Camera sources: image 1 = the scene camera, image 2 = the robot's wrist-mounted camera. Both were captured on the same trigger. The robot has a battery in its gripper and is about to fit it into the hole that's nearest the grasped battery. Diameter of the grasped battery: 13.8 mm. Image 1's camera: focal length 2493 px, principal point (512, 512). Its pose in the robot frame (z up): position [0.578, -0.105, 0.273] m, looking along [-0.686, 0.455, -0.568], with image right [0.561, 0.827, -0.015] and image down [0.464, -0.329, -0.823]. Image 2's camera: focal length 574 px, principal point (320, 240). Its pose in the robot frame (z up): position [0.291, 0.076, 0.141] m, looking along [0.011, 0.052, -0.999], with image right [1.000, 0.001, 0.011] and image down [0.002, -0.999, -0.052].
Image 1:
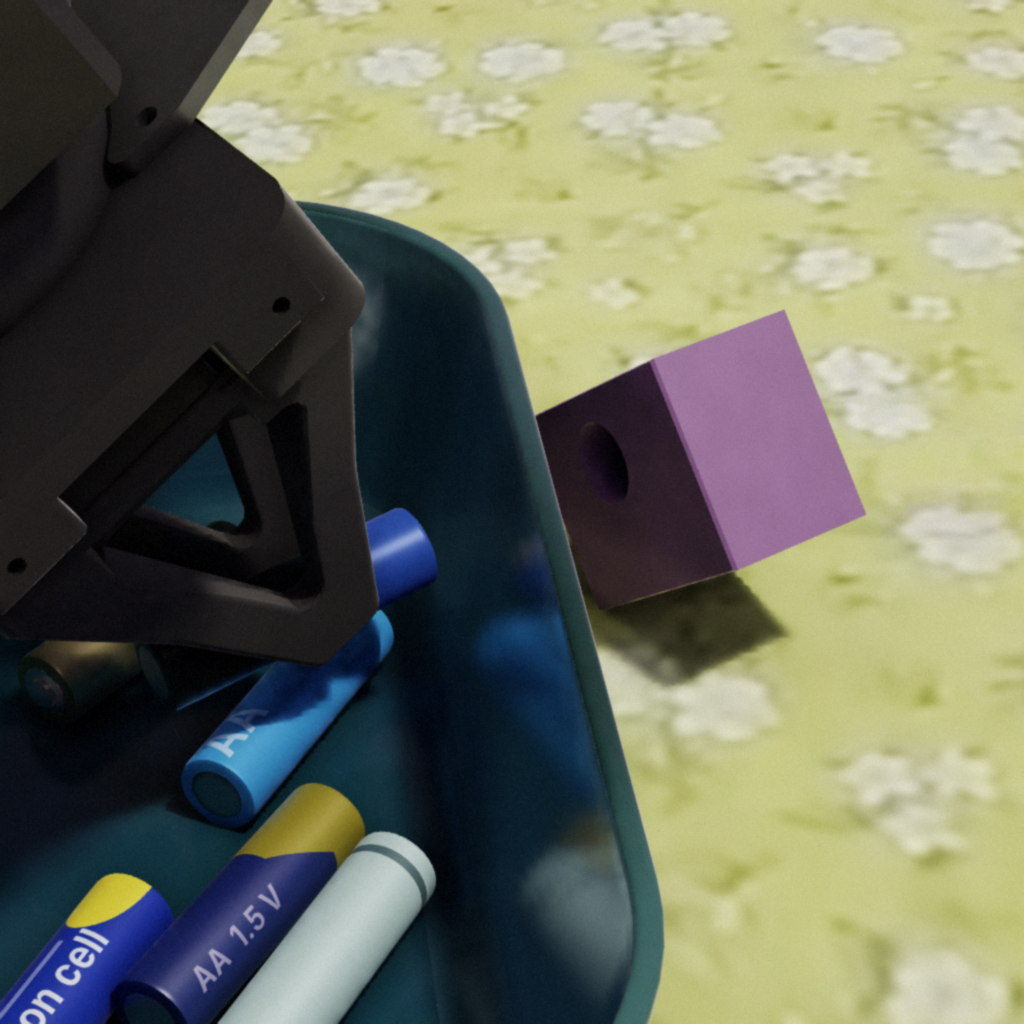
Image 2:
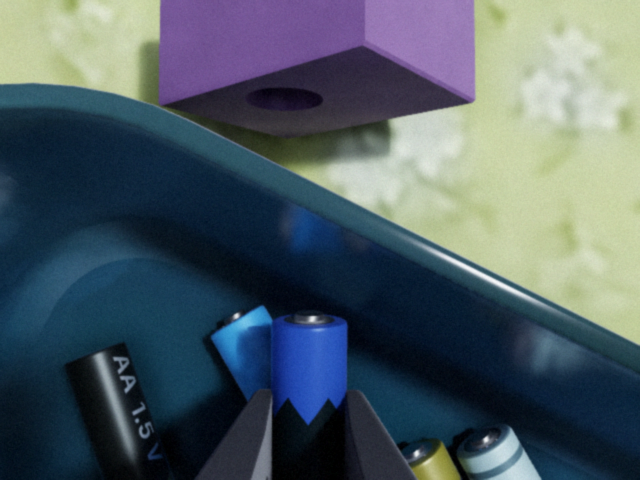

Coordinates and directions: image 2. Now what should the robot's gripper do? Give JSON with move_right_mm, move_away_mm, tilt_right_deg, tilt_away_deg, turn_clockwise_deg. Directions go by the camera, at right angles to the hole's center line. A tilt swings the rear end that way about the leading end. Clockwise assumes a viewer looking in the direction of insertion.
{"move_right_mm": -4.9, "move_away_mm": 2.8, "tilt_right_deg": 0, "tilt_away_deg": -6, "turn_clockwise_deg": 0}
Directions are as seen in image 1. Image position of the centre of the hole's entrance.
(603, 463)
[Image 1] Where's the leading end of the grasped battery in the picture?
(423, 541)
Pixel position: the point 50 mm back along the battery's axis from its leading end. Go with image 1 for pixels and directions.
(156, 671)
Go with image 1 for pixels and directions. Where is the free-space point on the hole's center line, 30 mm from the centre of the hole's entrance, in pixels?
(458, 520)
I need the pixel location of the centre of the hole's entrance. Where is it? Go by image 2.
(284, 100)
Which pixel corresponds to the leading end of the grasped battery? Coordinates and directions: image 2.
(309, 312)
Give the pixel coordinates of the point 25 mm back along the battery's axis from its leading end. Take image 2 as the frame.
(308, 446)
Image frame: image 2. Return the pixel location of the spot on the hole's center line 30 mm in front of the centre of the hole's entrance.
(283, 257)
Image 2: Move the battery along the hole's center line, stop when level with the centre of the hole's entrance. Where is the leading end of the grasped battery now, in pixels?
(309, 95)
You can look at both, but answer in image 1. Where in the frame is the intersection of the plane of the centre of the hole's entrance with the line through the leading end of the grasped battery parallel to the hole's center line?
(620, 463)
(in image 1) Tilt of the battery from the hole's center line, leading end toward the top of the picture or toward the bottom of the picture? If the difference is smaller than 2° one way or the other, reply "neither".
up
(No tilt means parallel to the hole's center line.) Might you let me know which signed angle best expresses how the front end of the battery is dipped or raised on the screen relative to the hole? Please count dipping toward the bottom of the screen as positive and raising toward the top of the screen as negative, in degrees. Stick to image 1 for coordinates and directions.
-4°
